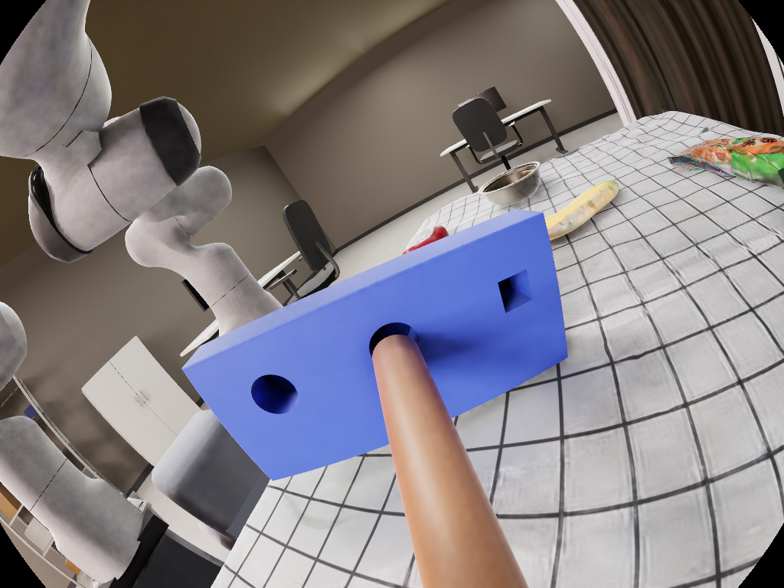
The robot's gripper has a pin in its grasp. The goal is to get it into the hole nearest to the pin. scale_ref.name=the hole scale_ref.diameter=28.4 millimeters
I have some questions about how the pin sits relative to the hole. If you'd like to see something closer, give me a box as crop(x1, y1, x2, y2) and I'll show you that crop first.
crop(310, 260, 550, 500)
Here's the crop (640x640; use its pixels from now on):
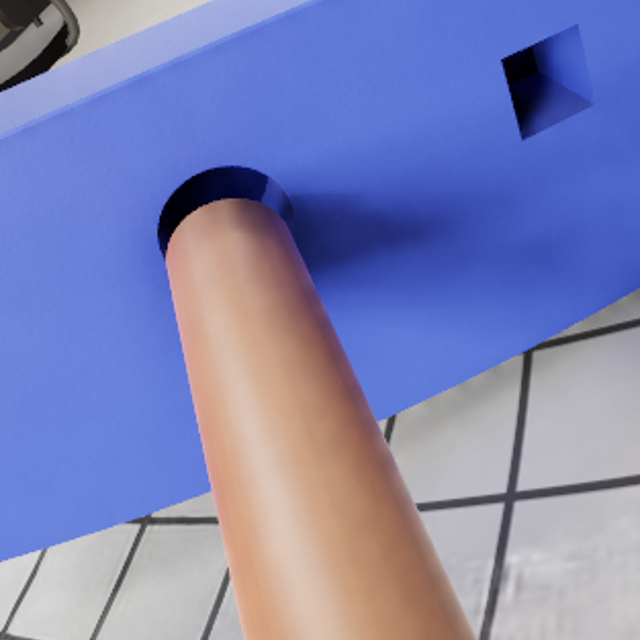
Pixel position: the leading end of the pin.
[228, 251]
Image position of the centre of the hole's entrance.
[226, 230]
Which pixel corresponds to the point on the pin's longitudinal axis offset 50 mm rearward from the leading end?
[283, 418]
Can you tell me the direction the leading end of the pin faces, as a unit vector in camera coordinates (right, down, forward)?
[-0.16, -0.35, 0.92]
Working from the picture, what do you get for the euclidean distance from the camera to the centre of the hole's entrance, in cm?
17.1 cm
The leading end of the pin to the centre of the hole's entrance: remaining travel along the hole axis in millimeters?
2 mm
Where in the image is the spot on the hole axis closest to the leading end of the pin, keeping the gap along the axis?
[228, 235]
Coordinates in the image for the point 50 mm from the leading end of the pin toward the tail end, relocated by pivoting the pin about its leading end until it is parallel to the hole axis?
[283, 402]
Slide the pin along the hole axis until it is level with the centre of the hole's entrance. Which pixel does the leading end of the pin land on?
[226, 246]
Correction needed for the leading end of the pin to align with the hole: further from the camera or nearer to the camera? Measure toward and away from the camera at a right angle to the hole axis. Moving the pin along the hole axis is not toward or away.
nearer
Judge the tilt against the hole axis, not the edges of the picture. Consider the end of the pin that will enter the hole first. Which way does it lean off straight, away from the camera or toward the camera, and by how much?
Toward the camera, 4°
